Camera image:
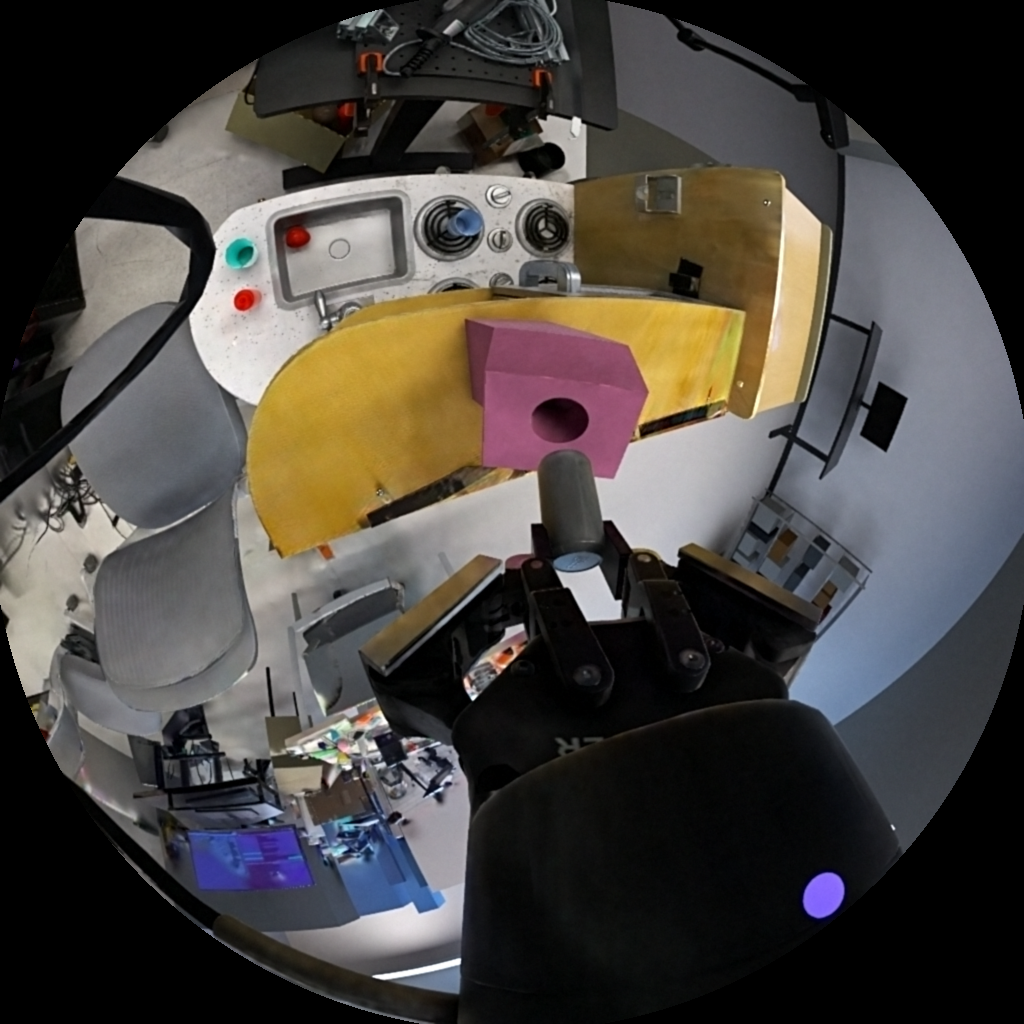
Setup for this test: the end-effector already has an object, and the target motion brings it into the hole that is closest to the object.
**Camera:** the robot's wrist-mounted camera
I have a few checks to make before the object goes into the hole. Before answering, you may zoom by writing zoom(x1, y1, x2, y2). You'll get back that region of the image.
zoom(420, 340, 650, 570)
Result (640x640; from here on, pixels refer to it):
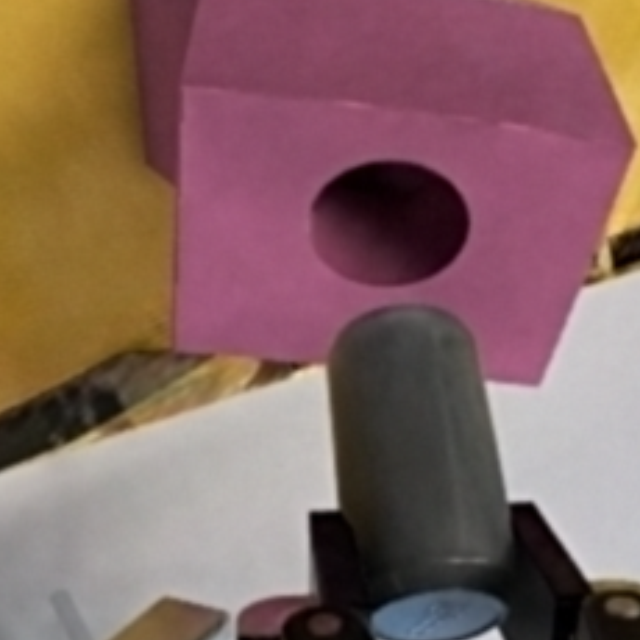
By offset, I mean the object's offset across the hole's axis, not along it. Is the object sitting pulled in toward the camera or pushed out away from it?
Pushed out away from the camera, 7.9 mm.
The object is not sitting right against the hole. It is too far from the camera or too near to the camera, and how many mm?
Too far from the camera, by 7.9 mm.
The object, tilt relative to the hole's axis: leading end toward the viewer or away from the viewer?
toward
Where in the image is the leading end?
(400, 350)
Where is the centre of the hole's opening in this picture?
(388, 226)
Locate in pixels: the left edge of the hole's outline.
(307, 232)
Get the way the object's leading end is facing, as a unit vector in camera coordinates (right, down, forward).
[-0.03, -0.85, 0.52]
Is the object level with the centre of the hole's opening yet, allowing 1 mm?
no
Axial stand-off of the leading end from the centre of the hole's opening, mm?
27.2 mm
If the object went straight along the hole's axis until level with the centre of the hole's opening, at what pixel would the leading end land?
(394, 256)
